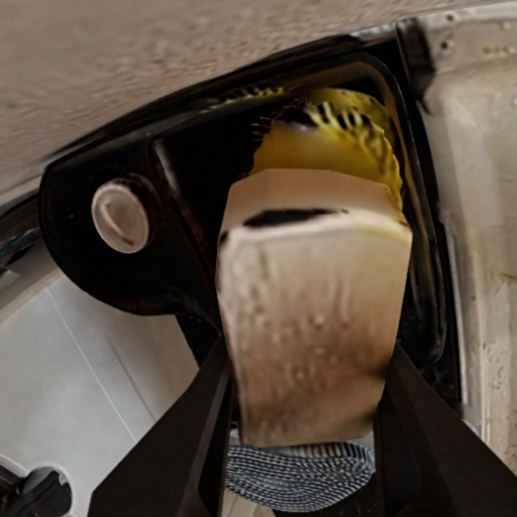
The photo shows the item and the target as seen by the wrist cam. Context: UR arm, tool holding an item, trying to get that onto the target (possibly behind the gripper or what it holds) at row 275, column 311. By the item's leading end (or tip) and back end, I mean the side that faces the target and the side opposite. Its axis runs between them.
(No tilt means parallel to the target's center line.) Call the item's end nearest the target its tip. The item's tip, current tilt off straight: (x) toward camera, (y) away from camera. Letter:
x
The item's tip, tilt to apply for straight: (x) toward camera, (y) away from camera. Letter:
y
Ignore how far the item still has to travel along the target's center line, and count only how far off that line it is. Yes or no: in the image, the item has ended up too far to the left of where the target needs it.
No
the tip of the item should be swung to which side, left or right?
right
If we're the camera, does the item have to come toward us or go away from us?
away from us
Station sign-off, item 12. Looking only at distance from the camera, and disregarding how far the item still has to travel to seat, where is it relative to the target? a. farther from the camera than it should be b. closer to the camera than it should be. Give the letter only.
b
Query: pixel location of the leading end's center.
(304, 296)
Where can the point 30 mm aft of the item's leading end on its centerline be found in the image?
(306, 365)
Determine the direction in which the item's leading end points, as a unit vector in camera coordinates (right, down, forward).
[0.02, -0.62, 0.78]
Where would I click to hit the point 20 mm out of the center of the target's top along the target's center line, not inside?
(299, 302)
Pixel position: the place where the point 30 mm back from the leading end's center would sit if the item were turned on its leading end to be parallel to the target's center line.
(280, 350)
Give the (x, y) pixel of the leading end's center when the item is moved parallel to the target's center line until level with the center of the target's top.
(314, 274)
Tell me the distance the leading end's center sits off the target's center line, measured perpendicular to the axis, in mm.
1.3 mm
